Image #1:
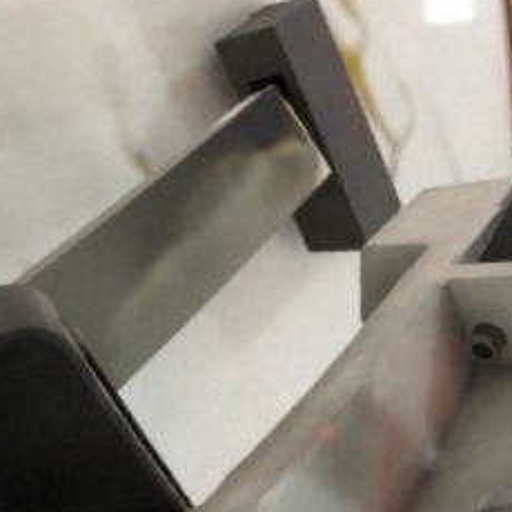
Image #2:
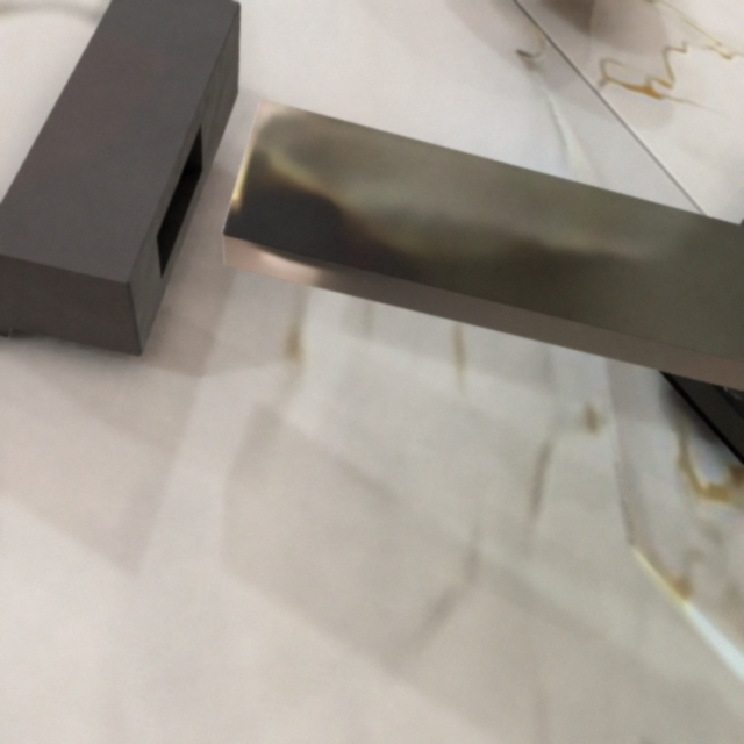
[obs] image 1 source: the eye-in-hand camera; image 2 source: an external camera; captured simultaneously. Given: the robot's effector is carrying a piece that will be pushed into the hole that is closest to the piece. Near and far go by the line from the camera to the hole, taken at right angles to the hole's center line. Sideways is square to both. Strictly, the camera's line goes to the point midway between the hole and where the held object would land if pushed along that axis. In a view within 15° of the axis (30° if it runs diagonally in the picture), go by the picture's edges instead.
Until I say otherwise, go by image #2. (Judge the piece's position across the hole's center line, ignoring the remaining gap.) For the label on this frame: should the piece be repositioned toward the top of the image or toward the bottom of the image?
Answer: Bottom

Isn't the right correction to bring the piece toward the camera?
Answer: No

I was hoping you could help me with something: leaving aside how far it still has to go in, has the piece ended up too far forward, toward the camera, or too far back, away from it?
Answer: forward
